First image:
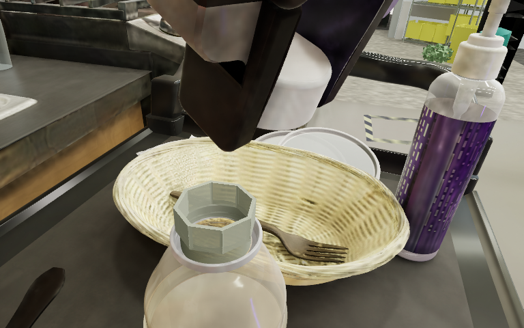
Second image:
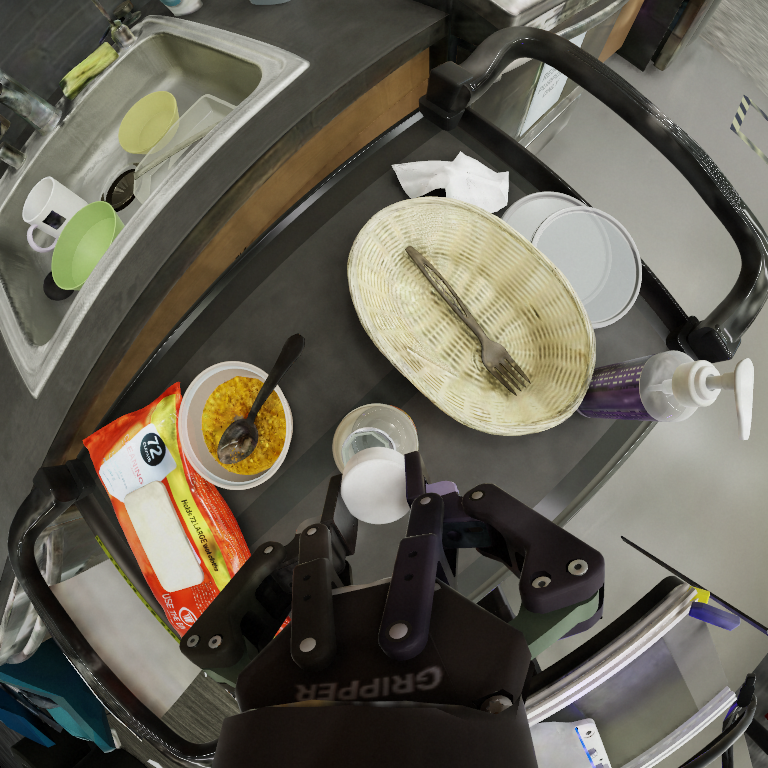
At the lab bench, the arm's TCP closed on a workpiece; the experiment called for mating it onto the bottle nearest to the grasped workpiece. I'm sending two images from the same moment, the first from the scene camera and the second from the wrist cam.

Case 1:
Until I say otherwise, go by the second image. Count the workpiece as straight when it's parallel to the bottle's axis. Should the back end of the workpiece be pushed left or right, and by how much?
Left, 6°

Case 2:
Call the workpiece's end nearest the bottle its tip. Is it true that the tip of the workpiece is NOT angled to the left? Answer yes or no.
no

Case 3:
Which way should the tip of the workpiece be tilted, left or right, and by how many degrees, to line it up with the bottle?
Right, 6 degrees

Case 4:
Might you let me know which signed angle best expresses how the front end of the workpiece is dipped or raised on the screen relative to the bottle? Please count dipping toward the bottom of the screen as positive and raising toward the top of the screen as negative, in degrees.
-18°

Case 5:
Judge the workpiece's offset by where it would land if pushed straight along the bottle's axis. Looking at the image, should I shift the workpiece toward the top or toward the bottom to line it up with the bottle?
Shift it toward the top of the image.

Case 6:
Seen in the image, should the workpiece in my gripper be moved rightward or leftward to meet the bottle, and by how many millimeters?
Leftward, 11.5 mm

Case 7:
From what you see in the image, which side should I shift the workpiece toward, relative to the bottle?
The left

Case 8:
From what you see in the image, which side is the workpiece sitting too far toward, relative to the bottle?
The right
